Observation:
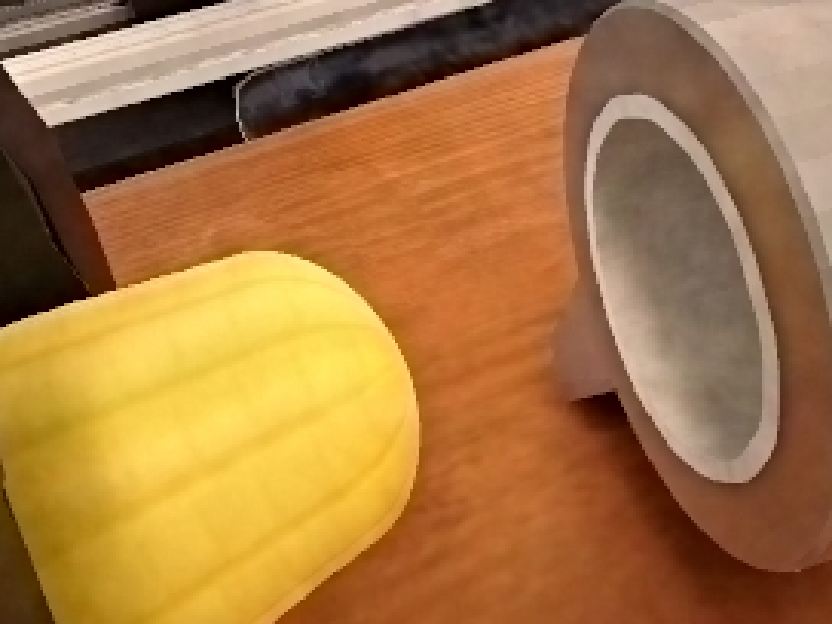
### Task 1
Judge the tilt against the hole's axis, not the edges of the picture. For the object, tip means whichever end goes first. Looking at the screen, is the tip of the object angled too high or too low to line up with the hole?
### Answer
Too high
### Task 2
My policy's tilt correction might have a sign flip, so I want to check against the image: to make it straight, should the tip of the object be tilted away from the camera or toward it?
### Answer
The tip should be tilted toward the camera.
